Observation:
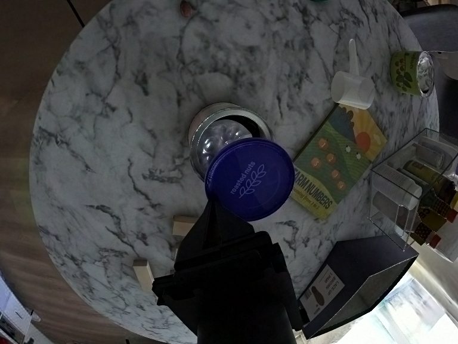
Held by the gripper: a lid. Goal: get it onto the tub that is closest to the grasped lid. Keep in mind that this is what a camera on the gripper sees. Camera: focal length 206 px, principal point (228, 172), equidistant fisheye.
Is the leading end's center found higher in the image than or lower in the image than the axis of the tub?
Lower
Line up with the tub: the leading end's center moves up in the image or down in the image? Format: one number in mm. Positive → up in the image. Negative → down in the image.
26.4
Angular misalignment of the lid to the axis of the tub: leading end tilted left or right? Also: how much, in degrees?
Right, 5 degrees
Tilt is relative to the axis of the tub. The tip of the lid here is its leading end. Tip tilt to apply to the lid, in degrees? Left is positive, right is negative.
+5°
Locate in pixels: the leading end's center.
(250, 181)
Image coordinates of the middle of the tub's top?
(234, 151)
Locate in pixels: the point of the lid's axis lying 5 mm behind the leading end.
(251, 184)
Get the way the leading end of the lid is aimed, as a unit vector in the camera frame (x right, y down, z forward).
[-0.13, -0.41, 0.90]
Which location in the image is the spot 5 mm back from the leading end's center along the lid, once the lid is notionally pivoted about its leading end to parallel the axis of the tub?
(252, 184)
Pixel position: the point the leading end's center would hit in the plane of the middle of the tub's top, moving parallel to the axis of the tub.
(246, 175)
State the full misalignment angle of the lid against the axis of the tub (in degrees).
5 degrees
